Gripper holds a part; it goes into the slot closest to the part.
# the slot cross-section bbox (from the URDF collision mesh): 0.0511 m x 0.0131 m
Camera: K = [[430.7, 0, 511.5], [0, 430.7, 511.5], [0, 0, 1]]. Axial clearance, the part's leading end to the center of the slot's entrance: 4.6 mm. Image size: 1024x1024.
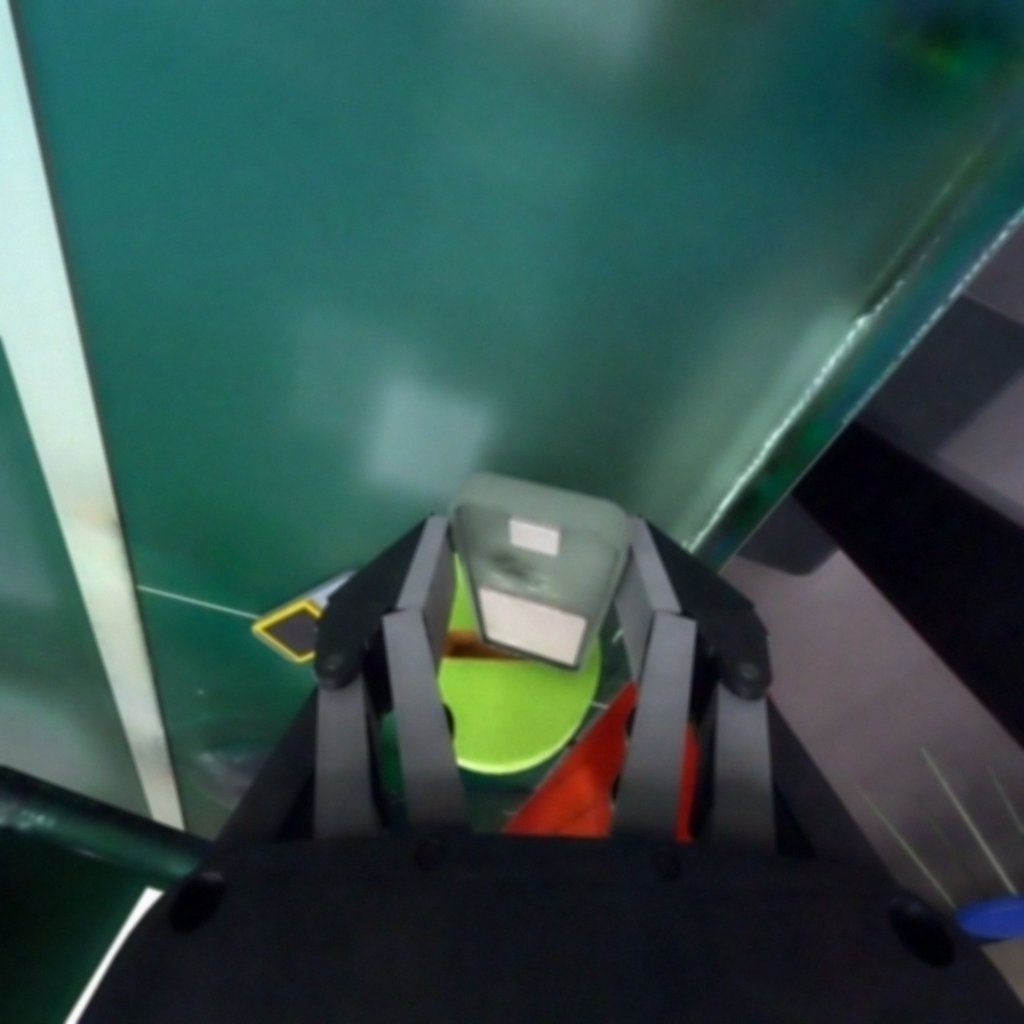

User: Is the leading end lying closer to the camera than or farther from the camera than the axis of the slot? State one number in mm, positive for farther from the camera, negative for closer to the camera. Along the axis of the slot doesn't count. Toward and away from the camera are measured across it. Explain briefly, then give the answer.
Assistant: Leading end at (532, 648), slot at (496, 645)
Gap along the axis ≈ 4.6 mm
Pushed straight in, it lands at (532, 652)
Its miss has a component of 8.0 px closer to the camera
Scale that way ≈ 2.06 px/mm
Offset = 8.0 / 2.06 = 3.9 mm
So: -3.9
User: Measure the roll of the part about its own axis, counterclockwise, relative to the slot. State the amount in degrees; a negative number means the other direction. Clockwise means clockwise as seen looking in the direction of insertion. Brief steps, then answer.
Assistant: Across its leading end, its midline runs from (491, 635) to (575, 662)
Matched to the slot, that would run from (489, 647) to (576, 650)
So it's rolled about 16° clockwise
So: -16
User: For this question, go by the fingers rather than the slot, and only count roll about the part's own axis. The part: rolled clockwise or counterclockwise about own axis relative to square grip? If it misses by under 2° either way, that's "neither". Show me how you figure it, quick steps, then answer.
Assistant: Across its leading end, its midline runs from (491, 635) to (575, 662)
Square in the fingers, that would run from (489, 647) to (576, 649)
So it's rolled about 17° clockwise
So: clockwise
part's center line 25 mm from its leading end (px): (533, 628)
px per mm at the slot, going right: 2.1
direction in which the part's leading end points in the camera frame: [0.02, 0.60, 0.80]
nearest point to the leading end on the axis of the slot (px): (495, 642)
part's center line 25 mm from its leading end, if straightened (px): (533, 628)
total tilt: 0°
